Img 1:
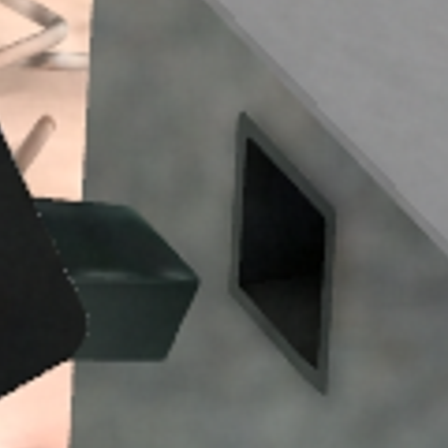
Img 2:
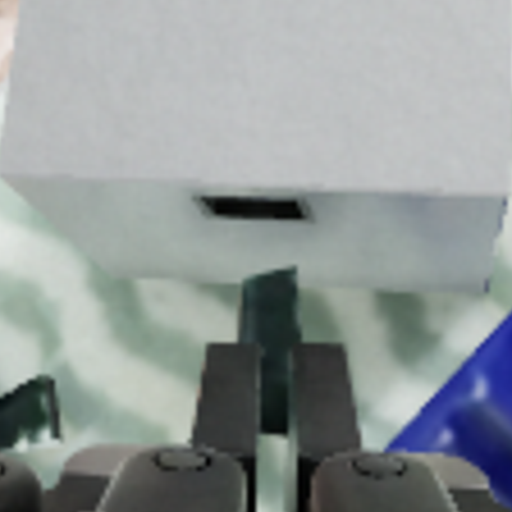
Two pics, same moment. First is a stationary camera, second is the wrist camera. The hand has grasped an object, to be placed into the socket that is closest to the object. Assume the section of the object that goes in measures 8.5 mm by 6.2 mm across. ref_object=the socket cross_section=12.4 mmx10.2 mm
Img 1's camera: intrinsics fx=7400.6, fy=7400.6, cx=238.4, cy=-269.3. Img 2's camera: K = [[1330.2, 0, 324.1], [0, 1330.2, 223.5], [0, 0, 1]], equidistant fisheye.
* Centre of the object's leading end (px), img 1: [173, 297]
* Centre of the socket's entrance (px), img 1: [281, 253]
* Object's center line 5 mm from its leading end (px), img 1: [97, 289]
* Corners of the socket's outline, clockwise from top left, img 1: [246, 132], [328, 220], [317, 376], [236, 284]
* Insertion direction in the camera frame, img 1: [0.92, -0.10, 0.37]
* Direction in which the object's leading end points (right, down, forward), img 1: [0.87, 0.12, 0.47]
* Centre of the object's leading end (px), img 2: [277, 273]
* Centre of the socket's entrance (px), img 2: [254, 208]
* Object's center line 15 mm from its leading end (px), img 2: [268, 383]
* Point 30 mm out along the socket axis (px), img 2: [237, 441]
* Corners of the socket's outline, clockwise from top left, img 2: [200, 196], [298, 200], [305, 220], [213, 216]
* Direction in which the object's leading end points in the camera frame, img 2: [0.06, -0.89, 0.46]
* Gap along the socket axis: 8.4 mm
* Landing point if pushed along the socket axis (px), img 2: [281, 209]
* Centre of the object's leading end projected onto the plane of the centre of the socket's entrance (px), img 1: [305, 279]
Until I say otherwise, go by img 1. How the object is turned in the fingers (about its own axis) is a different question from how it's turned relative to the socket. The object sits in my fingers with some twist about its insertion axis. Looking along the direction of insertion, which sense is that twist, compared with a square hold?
Clockwise
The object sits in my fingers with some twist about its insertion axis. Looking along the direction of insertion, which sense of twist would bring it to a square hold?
Counterclockwise
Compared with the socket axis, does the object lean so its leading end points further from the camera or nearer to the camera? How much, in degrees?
8° further
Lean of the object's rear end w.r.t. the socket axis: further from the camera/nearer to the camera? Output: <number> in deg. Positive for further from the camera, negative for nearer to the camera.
-8
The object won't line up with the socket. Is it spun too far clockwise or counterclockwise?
It's spun 15° too far clockwise.
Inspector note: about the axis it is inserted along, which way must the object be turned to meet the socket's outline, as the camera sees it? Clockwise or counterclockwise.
counterclockwise
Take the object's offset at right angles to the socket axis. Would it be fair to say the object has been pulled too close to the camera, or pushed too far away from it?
pulled
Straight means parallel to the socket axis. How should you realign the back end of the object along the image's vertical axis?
Tilt it down
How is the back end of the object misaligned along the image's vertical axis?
Tilted up
